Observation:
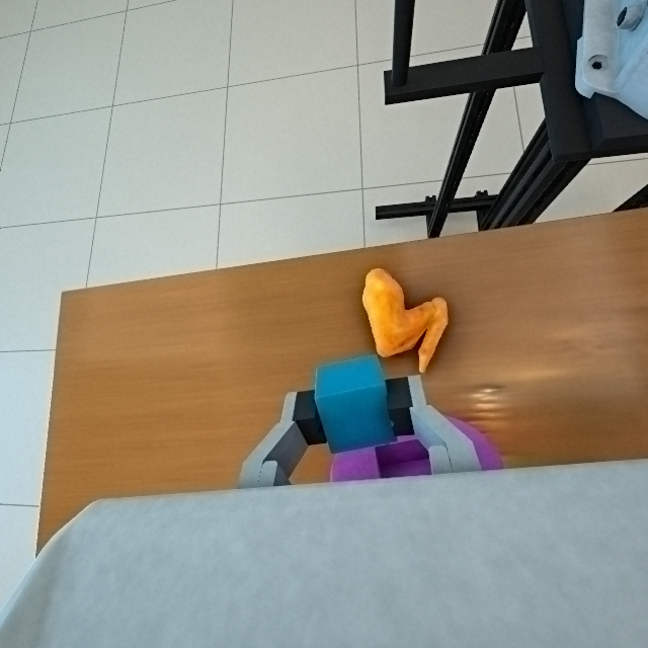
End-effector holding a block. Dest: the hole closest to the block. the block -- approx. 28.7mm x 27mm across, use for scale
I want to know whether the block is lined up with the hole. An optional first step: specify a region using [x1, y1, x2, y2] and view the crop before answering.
[230, 290, 530, 590]
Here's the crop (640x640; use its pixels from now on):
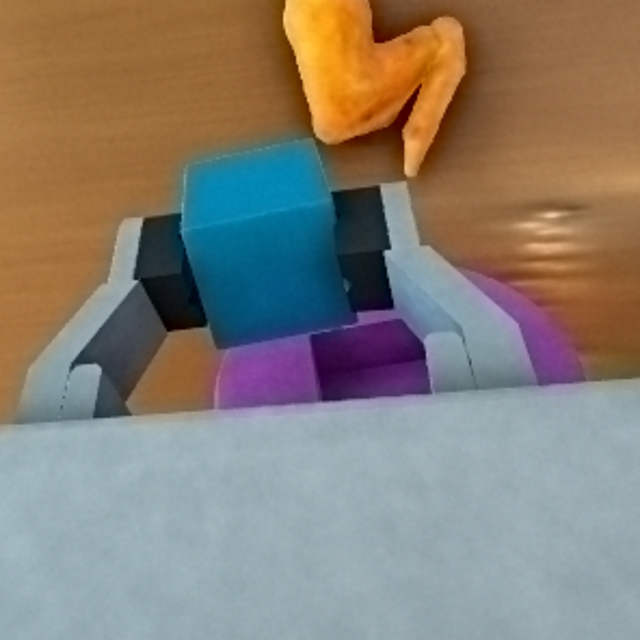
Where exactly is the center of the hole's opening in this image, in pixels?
[386, 369]
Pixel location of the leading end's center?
[281, 295]
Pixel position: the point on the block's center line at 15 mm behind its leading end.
[266, 236]
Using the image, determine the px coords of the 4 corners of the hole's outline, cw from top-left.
[308, 334], [439, 311], [482, 413], [324, 438]
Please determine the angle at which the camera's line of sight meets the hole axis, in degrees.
45
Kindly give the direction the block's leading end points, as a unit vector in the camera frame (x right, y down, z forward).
[0.24, 0.91, 0.32]
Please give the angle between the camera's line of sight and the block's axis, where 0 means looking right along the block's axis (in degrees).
52
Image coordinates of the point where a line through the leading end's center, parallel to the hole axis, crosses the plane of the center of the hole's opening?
[305, 390]
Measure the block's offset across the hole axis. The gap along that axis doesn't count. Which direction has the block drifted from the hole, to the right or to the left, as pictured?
It has drifted to the left.
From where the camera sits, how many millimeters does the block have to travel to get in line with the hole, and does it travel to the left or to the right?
18.8 mm, to the right
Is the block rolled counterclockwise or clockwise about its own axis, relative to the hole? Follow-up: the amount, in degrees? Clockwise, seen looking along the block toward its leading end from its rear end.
1 degree counterclockwise
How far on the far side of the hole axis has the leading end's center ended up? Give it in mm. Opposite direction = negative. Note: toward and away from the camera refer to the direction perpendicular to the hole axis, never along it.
-1.8
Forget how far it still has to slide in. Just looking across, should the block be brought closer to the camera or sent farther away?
farther away
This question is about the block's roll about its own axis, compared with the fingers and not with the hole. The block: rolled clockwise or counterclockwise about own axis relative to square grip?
counterclockwise
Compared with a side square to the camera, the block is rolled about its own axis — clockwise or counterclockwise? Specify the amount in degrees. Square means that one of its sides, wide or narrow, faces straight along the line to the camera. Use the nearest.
4 degrees clockwise
